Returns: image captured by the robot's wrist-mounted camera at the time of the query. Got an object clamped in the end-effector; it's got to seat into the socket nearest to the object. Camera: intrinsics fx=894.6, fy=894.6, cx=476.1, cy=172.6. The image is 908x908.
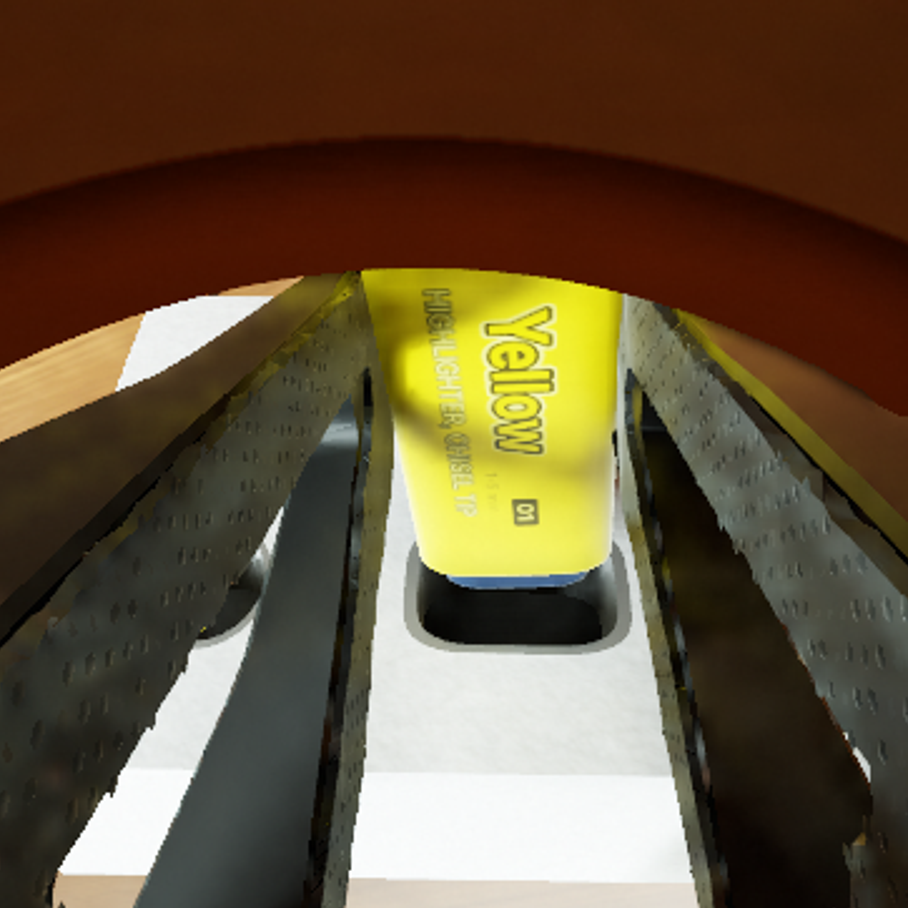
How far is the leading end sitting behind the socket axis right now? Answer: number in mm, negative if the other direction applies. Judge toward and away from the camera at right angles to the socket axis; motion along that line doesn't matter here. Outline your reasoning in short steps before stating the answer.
Leading end at [517, 556], socket at [516, 586]
Gap along the axis ≈ 1.7 mm
Pushed straight in, it lands at [516, 563]
Its miss has a component of 23.0 px away from the viewer
Scale that way ≈ 7.44 px/mm
Offset = 23.0 / 7.44 = 3.1 mm
Final answer: 3.1
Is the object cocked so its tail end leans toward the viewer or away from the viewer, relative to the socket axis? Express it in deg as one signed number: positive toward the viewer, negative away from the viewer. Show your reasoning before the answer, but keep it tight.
If it were straight, the object would be seen about 28° from end-on
It's seen about 28° from end-on
Its tail end leans 28 - 28 = 0°
Final answer: 0
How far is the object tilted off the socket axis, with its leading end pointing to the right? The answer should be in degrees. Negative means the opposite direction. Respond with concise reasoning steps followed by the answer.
Leading end at [517, 556]
30 mm back along its center line: [505, 415]
If it were straight, that would be at [526, 417]
The difference has a component of 20.8 px to the left
At about 9.1 px/mm, that's 20.8 / 9.1 = 2.3 mm
Its tail end leans asin(2.3 / 30) = 4° that way, so its leading end points to the right
Final answer: 4
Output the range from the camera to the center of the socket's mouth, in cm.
12.8 cm
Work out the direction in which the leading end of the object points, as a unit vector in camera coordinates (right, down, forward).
[0.07, 0.78, 0.62]
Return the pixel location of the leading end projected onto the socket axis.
[517, 579]
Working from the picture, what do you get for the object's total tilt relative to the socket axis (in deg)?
4 degrees
